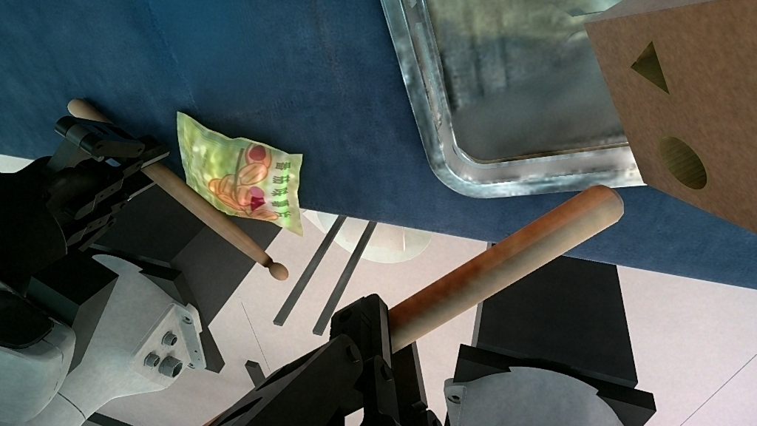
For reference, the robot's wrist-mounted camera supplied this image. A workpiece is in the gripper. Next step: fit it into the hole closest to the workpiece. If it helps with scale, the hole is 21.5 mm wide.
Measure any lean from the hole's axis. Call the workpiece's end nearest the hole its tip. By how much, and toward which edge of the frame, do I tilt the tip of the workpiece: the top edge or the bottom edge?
4° toward the bottom edge
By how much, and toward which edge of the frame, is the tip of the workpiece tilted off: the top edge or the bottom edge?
4° toward the top edge
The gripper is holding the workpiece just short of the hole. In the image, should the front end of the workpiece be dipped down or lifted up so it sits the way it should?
down
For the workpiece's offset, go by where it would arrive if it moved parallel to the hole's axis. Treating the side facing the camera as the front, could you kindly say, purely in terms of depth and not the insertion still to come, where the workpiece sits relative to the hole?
Behind it
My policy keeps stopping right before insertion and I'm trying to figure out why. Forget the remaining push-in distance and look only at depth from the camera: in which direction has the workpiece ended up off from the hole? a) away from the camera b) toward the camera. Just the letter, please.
a
